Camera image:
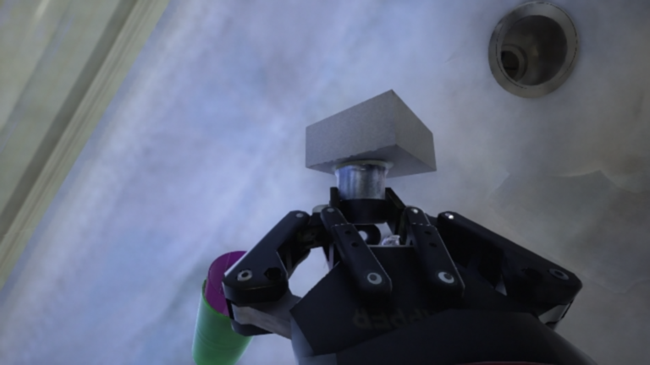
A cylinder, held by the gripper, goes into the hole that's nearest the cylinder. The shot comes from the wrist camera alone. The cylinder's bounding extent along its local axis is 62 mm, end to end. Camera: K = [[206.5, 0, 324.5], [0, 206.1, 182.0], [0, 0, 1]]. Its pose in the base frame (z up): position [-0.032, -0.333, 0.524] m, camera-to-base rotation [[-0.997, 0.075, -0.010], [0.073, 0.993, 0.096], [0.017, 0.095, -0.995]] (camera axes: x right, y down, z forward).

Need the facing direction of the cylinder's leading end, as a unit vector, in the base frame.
[-0.10, -0.94, -0.33]

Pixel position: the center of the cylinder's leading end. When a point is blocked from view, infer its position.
(360, 172)

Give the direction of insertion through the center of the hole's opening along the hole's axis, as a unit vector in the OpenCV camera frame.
[0.00, -0.98, 0.19]

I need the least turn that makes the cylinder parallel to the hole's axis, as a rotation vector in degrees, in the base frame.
[-3, 0, 2]

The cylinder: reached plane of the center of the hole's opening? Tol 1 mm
No

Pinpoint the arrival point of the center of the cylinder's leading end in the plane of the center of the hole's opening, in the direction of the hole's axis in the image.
(360, 165)

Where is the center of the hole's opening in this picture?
(361, 167)

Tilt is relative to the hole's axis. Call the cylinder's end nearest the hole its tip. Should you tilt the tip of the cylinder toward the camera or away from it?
toward

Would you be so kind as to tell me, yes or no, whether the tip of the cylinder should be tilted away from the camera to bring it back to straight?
No

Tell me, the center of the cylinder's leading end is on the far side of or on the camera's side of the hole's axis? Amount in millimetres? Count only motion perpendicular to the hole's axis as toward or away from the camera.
Unclear from this view: probably between 15.0 mm to the camera's side and 1.0 mm to the camera's side. I'd look again from closer, or from another side.

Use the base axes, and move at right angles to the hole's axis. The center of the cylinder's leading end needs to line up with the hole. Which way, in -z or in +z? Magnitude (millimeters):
Unclear from this view: somewhere between 14.0 mm -z and 2.0 mm -z. A closer look or another angle would help.

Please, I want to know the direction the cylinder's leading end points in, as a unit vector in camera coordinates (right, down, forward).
[0.03, -0.97, 0.24]

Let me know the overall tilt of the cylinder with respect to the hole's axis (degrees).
4

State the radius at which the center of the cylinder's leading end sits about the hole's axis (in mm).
6.1
